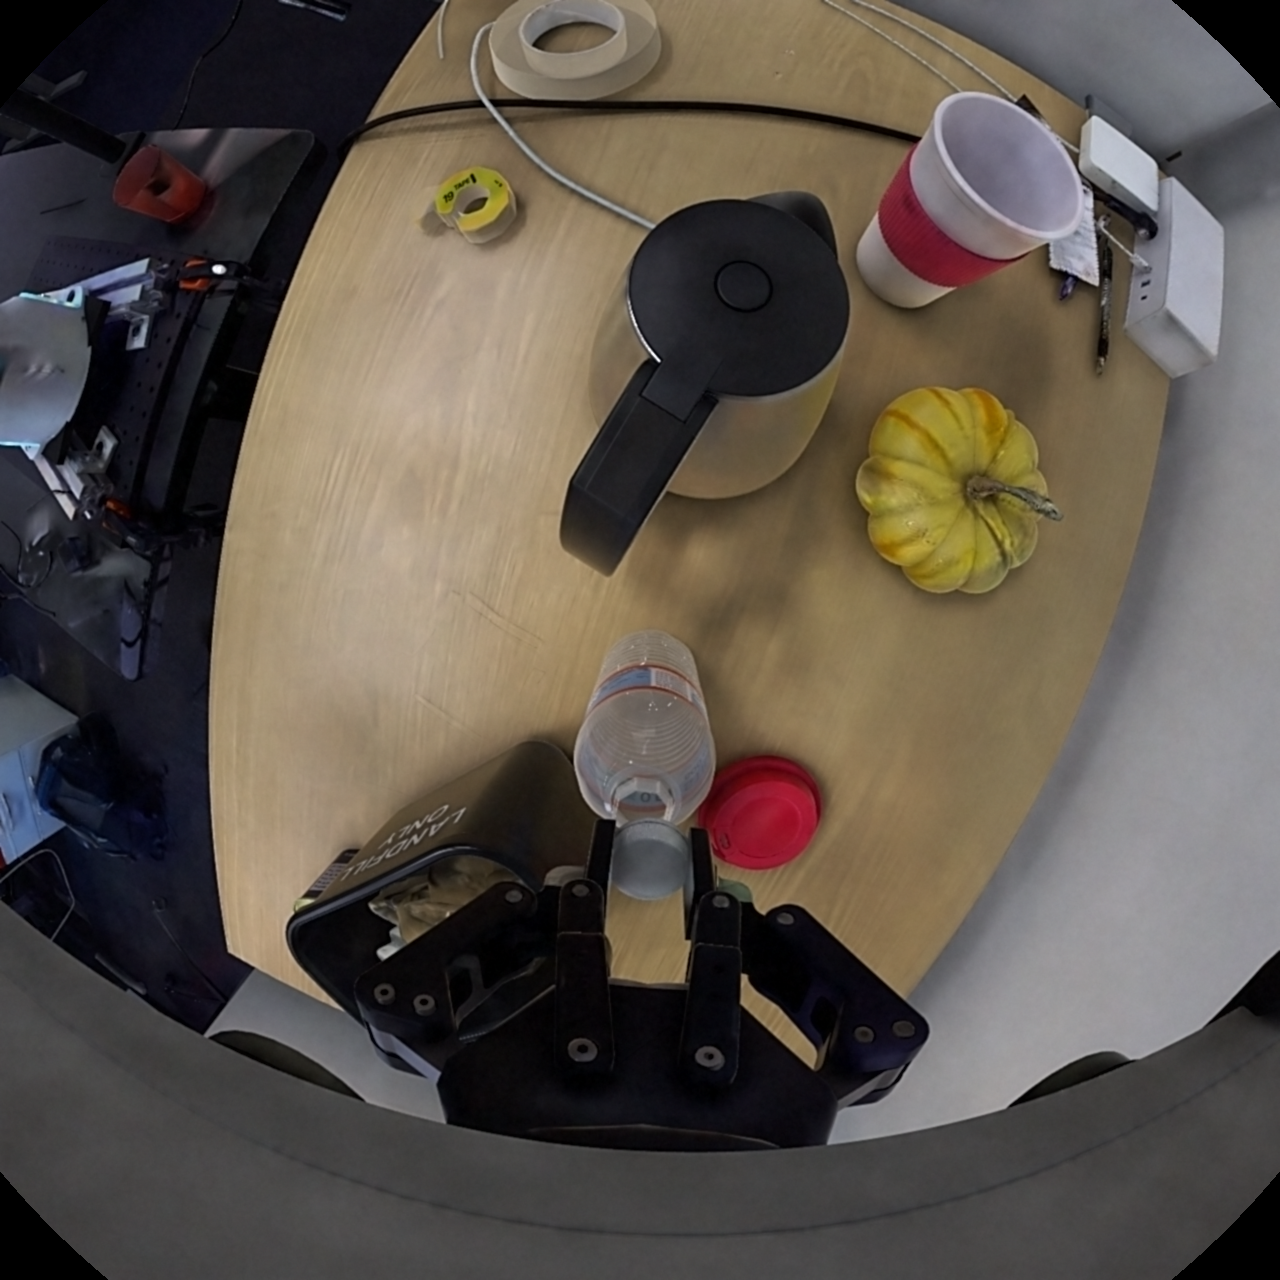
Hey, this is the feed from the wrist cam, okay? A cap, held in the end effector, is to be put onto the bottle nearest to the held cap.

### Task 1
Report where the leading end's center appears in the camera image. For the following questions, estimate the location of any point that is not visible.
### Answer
[649, 850]
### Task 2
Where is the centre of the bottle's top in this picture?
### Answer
[641, 814]
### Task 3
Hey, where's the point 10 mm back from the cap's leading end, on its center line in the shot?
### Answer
[648, 867]
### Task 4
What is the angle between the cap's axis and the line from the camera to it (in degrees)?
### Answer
35°
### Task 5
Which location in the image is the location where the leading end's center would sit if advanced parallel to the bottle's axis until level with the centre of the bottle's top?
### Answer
[650, 826]
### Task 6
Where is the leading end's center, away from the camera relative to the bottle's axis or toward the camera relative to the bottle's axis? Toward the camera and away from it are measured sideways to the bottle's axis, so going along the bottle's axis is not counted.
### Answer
Away
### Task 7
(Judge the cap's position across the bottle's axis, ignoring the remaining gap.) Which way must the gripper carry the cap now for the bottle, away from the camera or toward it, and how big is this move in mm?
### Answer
Toward the camera, 5.6 mm.
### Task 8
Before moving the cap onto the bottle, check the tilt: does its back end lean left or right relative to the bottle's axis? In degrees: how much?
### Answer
Left, 1°
